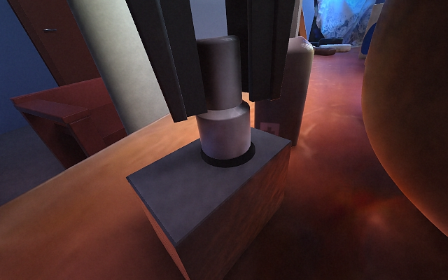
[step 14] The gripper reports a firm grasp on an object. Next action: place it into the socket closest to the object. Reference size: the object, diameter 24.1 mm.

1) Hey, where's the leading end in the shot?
(226, 145)
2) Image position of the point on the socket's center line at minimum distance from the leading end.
(227, 146)
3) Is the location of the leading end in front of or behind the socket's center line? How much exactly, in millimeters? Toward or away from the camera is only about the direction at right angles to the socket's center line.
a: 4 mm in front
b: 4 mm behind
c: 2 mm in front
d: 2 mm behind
d
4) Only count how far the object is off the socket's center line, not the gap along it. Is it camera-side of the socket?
No.
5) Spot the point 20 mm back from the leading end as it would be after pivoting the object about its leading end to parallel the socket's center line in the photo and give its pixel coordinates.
(222, 107)
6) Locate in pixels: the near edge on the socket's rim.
(229, 167)
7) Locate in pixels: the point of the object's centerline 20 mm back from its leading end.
(222, 107)
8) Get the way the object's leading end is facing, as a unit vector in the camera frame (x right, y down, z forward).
[0.10, 0.84, 0.53]
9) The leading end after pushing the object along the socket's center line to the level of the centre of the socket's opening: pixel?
(226, 147)
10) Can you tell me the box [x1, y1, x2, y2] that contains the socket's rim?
[200, 135, 255, 167]
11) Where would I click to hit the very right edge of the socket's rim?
(255, 146)
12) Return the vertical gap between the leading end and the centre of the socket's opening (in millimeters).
1
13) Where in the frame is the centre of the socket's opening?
(227, 149)
